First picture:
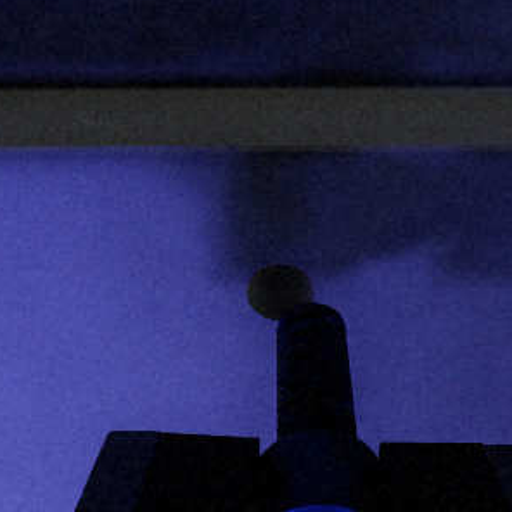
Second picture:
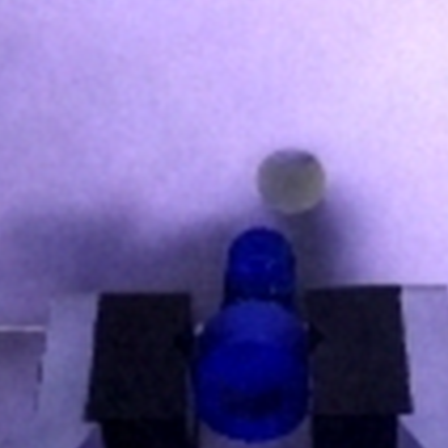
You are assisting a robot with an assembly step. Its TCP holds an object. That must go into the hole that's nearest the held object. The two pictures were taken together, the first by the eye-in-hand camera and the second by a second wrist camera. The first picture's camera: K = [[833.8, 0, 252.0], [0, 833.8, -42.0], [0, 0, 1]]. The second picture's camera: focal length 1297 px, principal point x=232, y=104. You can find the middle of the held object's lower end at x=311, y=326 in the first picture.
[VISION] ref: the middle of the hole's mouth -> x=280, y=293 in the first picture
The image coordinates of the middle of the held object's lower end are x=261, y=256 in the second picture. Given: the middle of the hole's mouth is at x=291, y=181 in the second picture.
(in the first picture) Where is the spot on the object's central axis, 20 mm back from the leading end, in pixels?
x=317, y=477

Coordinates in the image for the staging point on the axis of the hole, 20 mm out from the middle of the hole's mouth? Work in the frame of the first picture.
x=283, y=416

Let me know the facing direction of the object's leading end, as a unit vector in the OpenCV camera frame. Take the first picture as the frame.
[0.04, -0.31, 0.95]

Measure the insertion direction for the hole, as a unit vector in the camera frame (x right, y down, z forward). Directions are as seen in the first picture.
[0.01, -0.31, 0.95]

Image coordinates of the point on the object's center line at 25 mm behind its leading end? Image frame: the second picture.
x=254, y=373

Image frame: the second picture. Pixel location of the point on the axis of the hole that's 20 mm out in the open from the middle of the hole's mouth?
x=286, y=257

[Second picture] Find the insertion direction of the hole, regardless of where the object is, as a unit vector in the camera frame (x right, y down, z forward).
[0.07, -0.39, 0.92]

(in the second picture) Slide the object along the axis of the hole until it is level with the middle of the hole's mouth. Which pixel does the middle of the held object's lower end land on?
x=266, y=213

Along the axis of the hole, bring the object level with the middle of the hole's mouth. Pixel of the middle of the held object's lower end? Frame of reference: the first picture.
x=306, y=264

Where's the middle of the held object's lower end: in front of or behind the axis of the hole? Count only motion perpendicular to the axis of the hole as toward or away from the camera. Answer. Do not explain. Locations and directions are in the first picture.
In front

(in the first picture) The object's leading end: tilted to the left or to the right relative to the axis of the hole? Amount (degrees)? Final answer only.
Right, 1 deg

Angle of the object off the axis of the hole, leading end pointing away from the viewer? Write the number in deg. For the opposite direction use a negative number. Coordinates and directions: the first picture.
0

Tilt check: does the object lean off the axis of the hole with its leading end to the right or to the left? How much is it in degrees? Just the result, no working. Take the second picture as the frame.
Left, 1 deg

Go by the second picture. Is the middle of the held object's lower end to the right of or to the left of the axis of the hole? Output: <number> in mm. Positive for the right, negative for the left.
-3
